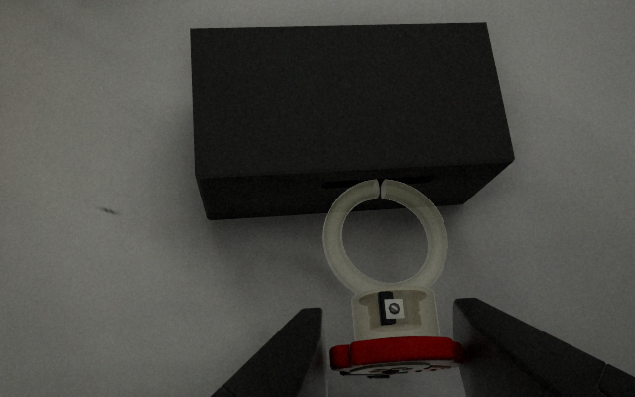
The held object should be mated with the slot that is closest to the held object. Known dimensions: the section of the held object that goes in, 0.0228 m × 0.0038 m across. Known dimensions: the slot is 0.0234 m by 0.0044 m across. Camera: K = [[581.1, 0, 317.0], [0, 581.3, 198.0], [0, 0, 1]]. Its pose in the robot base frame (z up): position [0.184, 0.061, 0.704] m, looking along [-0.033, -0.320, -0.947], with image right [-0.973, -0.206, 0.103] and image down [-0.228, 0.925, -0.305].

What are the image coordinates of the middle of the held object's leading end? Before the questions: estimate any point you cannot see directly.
(379, 181)
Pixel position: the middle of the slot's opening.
(379, 181)
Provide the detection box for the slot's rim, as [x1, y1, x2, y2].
[321, 175, 437, 188]
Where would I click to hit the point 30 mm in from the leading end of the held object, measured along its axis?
(397, 344)
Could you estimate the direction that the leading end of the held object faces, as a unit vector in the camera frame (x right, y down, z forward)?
[-0.07, -0.93, 0.36]
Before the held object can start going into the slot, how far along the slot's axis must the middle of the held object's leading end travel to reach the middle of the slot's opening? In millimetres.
3 mm
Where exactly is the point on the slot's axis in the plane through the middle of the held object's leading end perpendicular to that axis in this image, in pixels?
(381, 196)
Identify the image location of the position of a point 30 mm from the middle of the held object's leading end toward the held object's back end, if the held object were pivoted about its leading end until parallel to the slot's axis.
(401, 345)
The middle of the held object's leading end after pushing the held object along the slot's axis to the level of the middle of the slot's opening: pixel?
(377, 166)
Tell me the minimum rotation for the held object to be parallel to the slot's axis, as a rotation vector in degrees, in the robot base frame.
[-4, -1, 2]
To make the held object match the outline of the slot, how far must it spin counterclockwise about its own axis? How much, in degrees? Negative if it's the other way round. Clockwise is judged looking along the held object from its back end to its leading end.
3
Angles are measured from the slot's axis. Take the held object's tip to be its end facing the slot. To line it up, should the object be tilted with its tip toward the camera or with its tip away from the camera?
Tilt it 4° with its tip toward the camera.
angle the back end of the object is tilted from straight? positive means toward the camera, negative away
+4°
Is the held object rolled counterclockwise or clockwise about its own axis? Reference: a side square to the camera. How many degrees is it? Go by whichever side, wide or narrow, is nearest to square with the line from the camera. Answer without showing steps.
Clockwise, 17°
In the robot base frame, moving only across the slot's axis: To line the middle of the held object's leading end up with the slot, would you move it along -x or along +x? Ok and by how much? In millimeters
-x, 2 mm
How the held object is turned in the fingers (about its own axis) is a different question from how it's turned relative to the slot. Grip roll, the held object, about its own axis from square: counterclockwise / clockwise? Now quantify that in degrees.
Clockwise, 12°
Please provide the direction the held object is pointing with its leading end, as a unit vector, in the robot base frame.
[0.26, -0.96, -0.06]
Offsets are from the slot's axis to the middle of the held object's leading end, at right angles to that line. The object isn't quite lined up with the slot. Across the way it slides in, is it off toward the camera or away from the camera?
toward
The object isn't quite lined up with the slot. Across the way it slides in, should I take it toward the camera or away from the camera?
away
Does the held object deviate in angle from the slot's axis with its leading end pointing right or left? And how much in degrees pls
Right, 1°
